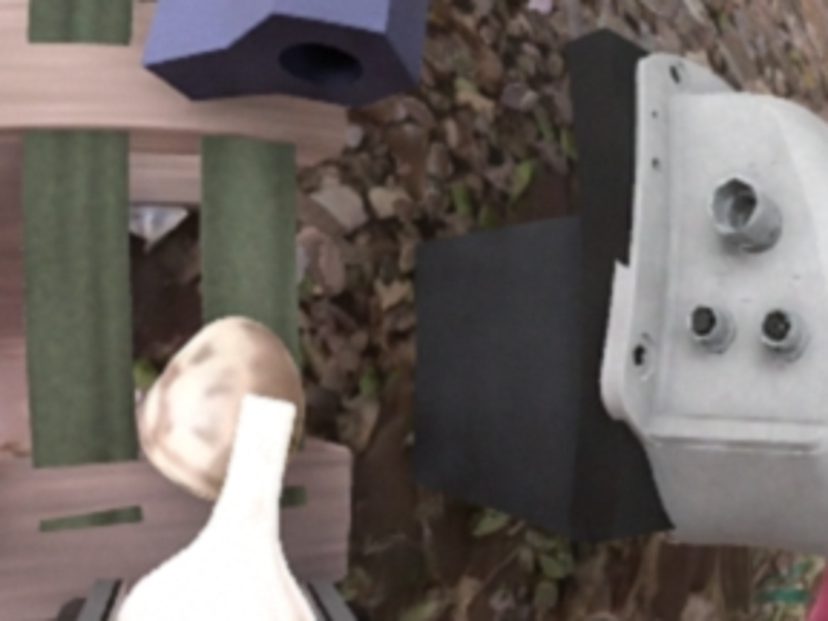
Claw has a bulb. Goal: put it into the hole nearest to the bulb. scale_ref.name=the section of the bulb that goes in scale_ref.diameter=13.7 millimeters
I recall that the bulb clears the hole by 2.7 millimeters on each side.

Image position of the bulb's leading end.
(270, 398)
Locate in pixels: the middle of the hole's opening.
(320, 65)
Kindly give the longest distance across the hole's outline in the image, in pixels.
86
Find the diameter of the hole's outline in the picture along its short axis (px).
40
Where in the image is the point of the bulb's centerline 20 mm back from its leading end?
(252, 491)
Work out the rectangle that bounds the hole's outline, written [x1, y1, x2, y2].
[278, 43, 363, 85]
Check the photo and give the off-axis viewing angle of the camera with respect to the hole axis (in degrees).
59.7
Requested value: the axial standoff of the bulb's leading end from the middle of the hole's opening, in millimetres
78.5
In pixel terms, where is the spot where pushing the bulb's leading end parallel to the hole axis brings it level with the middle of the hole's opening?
(330, 66)
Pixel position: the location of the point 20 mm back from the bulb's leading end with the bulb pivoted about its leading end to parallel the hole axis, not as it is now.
(252, 491)
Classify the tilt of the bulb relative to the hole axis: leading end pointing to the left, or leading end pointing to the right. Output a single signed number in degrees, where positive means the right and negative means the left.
0.4
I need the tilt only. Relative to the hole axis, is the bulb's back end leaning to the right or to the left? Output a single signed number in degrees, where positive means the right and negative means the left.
-0.4
